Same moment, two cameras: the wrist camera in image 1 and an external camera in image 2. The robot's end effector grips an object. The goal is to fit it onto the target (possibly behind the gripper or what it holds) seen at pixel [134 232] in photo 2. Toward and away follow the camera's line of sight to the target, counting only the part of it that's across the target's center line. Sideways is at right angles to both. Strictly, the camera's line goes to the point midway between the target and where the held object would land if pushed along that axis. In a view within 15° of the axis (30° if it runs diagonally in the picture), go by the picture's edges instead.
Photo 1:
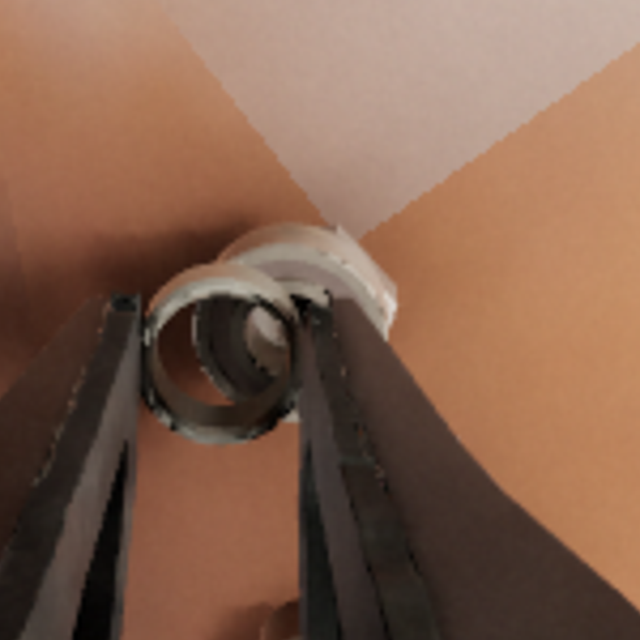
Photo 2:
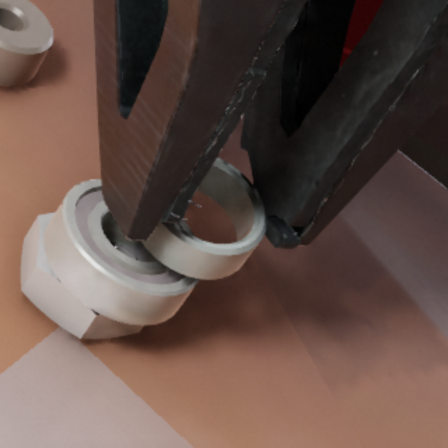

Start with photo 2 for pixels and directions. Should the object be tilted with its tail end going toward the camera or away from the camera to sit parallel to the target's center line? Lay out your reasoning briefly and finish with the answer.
If it were straight, the object would be seen about 54° from end-on
It's seen about 44° from end-on
Its tail end leans 54 - 44 = 10° toward the camera, so its leading end points away from the camera
Final answer: away
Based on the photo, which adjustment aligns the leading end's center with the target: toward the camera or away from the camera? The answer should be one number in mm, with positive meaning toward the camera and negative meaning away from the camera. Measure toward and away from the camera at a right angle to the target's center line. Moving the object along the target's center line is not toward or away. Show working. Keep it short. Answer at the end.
Photo 2: leading end at (188, 228), target at (134, 232)
Photo 1: leading end at (222, 340), target at (289, 337)
Let g be the gap along the axis, d the offset away from photo 2's camera, and s the offset to the right in photo 2
s ≈ 5.8 mm
In photo 2 it looks 4.5 mm out along the axis: 0.8 g + 0.6 d - 0.01 s = 4.5
In photo 1 it looks -7.0 mm across the axis (right is positive): -0.55 d - 0.84 s = -7.0
Solving: g = 2.8 mm, d = 3.9 mm
Final answer: 3.9
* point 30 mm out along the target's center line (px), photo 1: (264, 513)
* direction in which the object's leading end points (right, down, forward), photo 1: [0.01, -0.11, 0.99]
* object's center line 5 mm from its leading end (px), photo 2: (202, 207)
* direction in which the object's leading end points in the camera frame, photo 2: [-0.26, 0.66, 0.70]
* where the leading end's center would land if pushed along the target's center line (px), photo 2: (179, 241)
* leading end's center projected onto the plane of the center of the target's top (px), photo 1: (225, 329)
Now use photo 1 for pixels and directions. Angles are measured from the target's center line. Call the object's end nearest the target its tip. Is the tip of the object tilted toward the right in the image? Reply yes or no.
no
